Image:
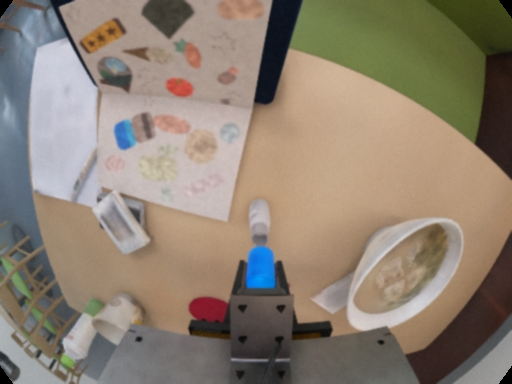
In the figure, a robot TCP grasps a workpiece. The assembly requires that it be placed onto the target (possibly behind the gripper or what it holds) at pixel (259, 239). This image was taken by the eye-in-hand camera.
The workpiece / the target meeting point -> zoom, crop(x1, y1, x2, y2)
crop(210, 210, 310, 310)
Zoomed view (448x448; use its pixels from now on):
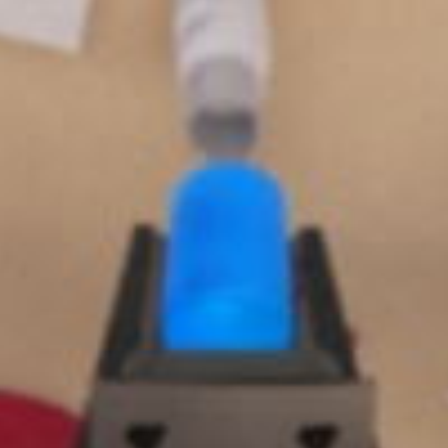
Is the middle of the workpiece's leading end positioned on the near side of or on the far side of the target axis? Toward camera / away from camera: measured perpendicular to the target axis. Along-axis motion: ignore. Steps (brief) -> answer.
Leading end at [228, 206], target at [223, 130]
Gap along the axis ≈ 24.5 mm
Pushed straight on, it lands at [226, 142]
Its miss has a component of 12.0 px to the far side
Scale that way ≈ 3.6 px/mm
Offset = 12.0 / 3.6 = 3.3 mm
=> far side
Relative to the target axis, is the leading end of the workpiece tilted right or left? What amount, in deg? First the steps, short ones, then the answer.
Leading end at [228, 206]
30 mm back along its center line: [227, 309]
If it were straight, that would be at [230, 303]
The difference has a component of 3.1 px left
At about 5.44 px/mm, that's 3.1 / 5.44 = 0.6 mm
Its tail end leans asin(0.6 / 30) = 1° that way, so its leading end points right
=> right, 1 deg
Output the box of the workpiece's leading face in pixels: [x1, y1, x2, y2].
[170, 162, 285, 248]
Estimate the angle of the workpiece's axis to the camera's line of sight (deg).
40 deg
